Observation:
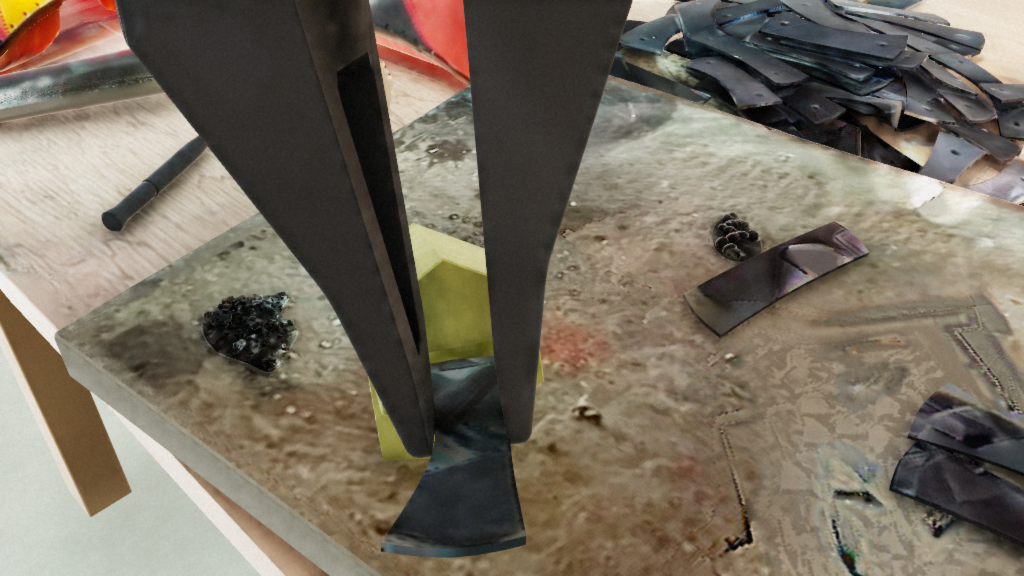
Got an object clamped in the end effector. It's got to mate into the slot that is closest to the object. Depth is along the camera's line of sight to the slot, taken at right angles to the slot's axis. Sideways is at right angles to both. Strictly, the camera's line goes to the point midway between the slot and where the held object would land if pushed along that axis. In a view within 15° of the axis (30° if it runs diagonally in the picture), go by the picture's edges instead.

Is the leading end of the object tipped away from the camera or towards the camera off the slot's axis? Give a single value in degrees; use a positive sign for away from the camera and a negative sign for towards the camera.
0
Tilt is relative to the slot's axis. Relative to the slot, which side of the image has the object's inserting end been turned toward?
Right
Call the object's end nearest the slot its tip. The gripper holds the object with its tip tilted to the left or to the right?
The tip is tilted to the right.
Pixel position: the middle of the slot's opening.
(457, 352)
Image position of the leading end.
(462, 361)
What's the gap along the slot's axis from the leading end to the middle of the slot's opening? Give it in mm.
5.7 mm
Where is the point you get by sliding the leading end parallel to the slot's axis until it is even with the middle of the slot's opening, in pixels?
(457, 353)
